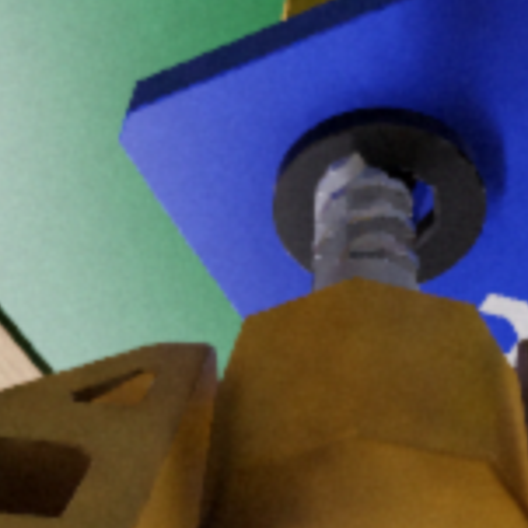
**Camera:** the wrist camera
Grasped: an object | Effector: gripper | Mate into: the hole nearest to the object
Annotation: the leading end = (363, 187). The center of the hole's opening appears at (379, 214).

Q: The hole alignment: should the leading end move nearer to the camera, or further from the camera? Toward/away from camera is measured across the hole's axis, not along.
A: further
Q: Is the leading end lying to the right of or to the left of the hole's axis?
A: left
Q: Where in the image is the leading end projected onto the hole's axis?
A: (380, 228)
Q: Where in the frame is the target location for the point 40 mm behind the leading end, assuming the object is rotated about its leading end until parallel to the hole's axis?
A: (371, 488)
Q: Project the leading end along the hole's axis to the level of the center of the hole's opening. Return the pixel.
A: (363, 172)
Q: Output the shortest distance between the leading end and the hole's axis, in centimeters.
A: 0.61 cm
